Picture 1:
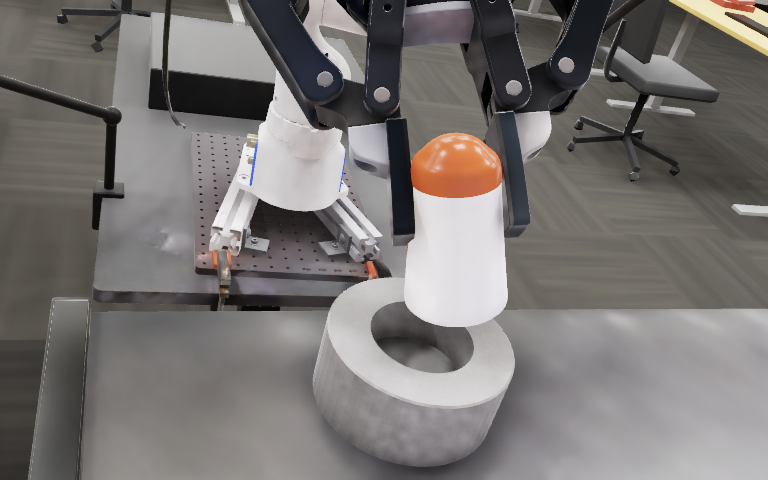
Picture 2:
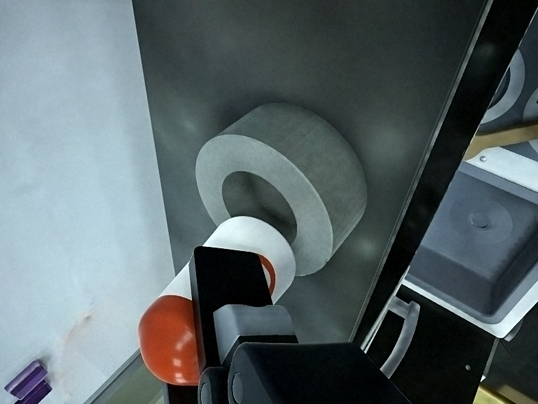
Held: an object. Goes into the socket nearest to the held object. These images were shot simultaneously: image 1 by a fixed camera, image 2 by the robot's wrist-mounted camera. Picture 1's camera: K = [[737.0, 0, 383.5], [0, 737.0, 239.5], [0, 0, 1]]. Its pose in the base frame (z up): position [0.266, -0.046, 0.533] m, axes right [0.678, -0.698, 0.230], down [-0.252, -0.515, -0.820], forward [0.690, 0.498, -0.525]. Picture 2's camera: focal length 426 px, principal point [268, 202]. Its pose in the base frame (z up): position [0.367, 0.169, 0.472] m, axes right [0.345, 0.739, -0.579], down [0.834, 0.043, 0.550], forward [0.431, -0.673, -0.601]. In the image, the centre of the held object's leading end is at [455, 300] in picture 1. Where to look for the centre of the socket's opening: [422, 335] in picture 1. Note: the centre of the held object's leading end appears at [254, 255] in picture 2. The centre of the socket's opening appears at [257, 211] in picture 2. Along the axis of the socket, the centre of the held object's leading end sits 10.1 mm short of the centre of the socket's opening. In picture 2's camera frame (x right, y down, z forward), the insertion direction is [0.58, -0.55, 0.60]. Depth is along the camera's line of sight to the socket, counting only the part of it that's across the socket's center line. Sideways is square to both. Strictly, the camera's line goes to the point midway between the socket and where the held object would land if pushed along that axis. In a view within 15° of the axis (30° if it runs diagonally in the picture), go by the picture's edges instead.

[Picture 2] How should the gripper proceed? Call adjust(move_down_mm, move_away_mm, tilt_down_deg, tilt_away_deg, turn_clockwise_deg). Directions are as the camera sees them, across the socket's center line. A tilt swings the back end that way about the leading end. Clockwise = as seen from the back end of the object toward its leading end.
adjust(-11.3, -7.9, -2, 16, 0)
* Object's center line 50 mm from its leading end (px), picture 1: [455, 166]
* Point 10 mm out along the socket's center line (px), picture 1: [430, 312]
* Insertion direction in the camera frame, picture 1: [-0.23, 0.82, 0.52]
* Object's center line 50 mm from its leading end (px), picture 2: [180, 343]
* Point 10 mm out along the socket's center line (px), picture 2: [242, 226]
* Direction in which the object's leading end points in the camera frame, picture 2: [0.42, -0.43, 0.80]
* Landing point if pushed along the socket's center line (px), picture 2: [269, 239]
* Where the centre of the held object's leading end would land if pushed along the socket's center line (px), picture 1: [447, 322]
